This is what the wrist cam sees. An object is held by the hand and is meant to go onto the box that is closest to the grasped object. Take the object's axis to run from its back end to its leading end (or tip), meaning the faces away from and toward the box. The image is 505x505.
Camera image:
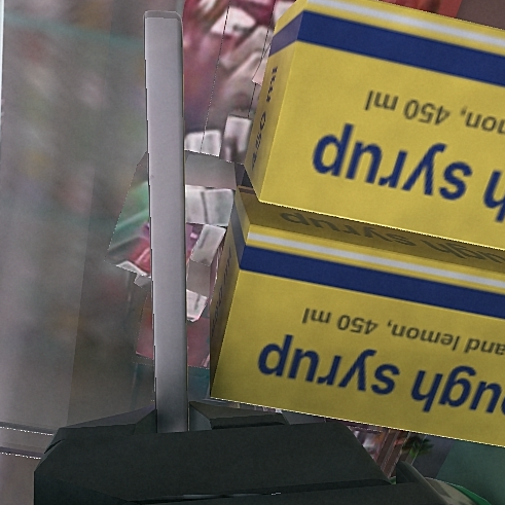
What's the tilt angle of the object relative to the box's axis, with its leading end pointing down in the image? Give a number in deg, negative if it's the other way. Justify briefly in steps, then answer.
Leading end at [184, 257]
10 mm back along its center line: [158, 257]
If it were straight, that would be at [159, 252]
The difference has a component of 5.5 px down in the image
At about 2.57 px/mm, that's 5.5 / 2.57 = 2.1 mm
Its back end leans asin(2.1 / 10) = 12° that way, so its leading end points up in the image
=> -12

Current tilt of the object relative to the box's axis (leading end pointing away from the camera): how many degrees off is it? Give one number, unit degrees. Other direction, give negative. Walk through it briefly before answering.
If it were straight, the object would be seen about 89° from end-on
It's seen about 89° from end-on
Its back end leans 89 - 89 = 0°
=> 0

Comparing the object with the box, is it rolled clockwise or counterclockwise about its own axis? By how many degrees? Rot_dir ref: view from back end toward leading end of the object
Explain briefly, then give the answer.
Across its leading end, its midline runs from [180, 32] to [187, 438]
Matched to the box, that would run from [181, 31] to [186, 432]
So it's rolled about 3° counterclockwise
=> counterclockwise, 3°
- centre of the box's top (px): [224, 277]
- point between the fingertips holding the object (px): [174, 419]
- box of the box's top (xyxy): [208, 183, 250, 399]
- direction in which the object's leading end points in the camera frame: [1.00, -0.02, 0.10]
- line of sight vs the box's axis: 84°
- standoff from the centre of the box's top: 18.6 mm
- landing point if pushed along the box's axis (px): [230, 265]
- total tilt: 12°
